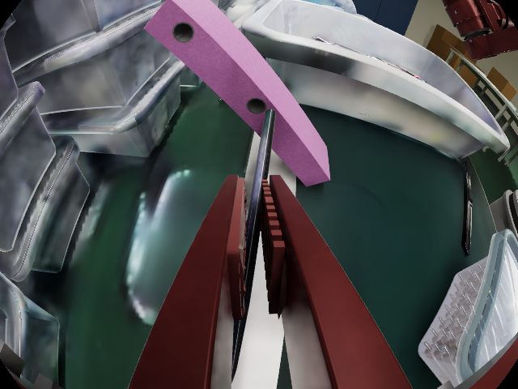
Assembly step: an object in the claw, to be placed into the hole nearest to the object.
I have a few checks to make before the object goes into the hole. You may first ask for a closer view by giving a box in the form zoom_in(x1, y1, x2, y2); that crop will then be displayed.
zoom_in(220, 70, 320, 170)
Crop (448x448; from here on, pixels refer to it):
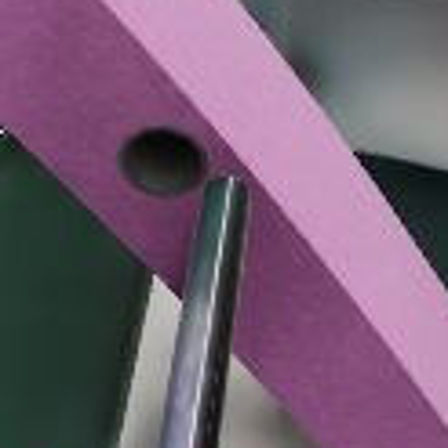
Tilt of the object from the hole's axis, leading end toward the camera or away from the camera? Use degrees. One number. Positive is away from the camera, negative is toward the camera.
-9
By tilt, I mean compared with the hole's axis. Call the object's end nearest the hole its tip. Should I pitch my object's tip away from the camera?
Yes.
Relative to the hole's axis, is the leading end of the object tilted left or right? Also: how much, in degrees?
0°
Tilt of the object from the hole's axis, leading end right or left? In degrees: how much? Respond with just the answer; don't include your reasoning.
0°
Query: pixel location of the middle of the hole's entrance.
[163, 162]
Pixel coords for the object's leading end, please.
[227, 186]
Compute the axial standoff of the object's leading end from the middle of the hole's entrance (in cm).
0.32 cm
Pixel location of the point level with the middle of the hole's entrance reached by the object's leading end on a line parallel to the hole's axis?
[229, 170]
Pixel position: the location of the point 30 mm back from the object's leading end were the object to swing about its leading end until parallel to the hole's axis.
[203, 381]
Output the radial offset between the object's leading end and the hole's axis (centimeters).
0.77 cm
